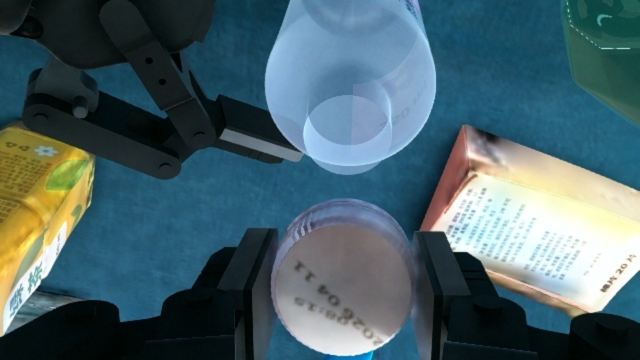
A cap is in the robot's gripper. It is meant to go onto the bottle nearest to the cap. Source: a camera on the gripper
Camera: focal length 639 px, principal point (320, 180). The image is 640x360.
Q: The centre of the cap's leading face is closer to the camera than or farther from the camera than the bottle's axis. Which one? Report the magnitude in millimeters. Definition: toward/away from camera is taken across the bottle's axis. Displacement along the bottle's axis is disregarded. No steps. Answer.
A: Farther, 16 mm

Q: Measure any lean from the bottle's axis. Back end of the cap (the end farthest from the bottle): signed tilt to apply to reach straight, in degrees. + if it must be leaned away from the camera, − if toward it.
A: 20°

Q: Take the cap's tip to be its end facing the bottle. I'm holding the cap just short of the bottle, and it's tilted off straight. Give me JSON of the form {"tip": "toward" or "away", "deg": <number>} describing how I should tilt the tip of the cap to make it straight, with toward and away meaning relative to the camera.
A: {"tip": "toward", "deg": 20}

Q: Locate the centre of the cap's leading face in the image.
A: (344, 264)

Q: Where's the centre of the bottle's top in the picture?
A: (347, 136)

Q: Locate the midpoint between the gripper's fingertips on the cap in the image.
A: (344, 278)

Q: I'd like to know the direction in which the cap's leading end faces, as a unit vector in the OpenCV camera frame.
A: [0.05, -0.16, 0.99]

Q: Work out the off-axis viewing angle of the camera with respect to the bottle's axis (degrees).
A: 26°

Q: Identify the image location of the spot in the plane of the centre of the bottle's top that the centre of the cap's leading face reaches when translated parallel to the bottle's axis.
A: (346, 184)
